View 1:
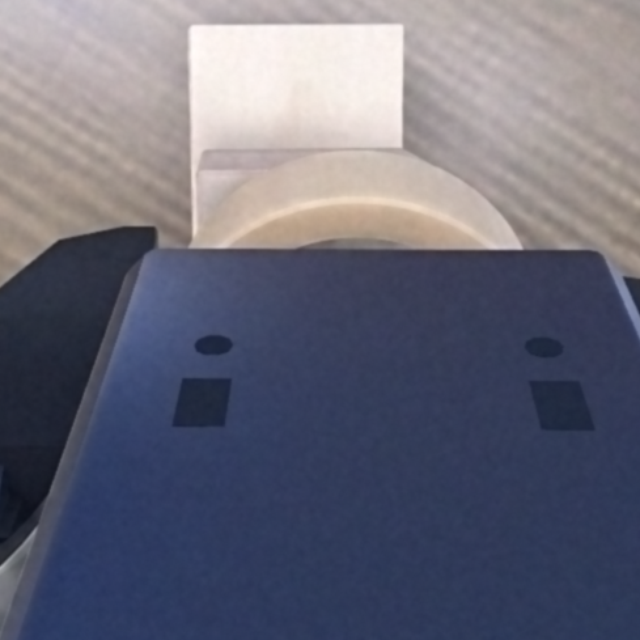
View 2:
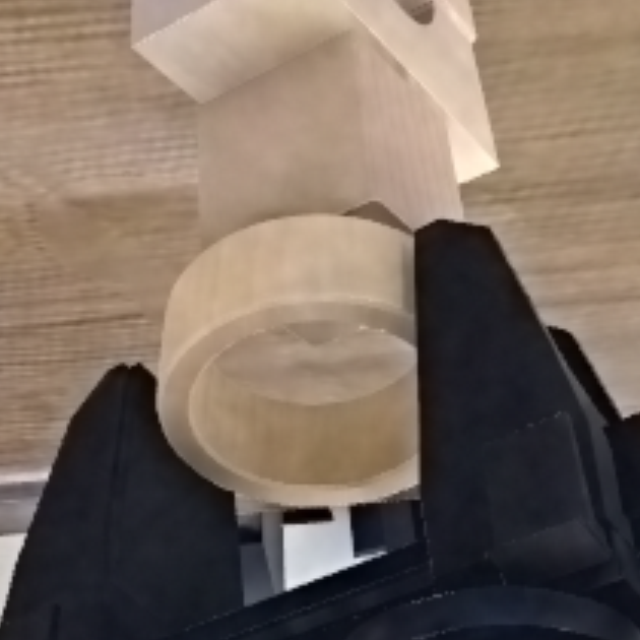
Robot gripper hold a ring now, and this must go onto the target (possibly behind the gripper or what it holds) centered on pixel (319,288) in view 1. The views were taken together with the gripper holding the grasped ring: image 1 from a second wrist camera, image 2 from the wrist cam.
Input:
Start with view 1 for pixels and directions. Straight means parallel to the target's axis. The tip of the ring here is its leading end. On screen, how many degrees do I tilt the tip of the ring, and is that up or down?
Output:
14°, down
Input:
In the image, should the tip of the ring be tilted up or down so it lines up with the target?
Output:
down
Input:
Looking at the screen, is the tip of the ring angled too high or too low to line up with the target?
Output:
Too high
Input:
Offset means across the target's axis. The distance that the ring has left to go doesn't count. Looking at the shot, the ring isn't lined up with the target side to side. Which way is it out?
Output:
Right
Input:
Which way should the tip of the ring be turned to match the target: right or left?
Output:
Left
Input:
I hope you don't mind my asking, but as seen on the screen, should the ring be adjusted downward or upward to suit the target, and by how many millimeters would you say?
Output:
Upward, 3 mm
